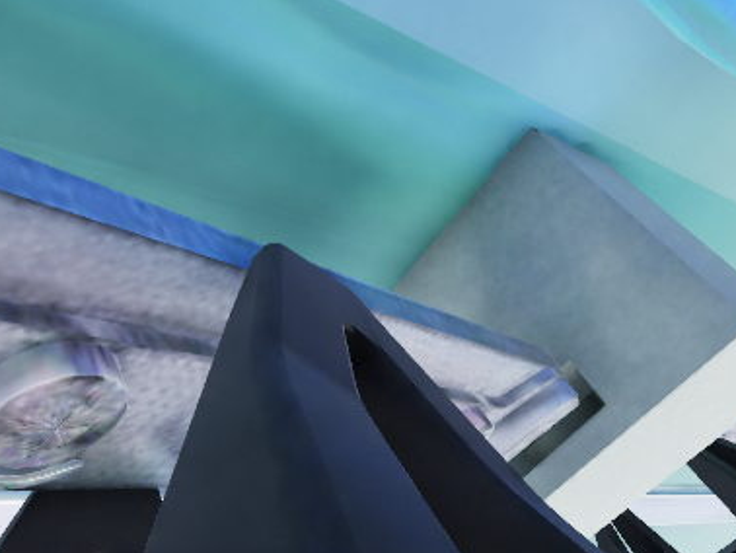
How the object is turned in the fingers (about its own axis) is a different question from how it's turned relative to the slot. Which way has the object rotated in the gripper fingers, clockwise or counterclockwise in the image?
Counterclockwise

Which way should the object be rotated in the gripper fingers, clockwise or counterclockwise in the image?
Clockwise

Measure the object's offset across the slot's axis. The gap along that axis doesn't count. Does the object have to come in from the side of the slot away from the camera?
No

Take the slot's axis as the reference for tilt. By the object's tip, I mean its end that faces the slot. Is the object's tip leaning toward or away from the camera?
It's leaning away from the camera.

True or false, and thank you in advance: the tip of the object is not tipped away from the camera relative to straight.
False

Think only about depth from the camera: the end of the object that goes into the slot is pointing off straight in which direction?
Away from the camera
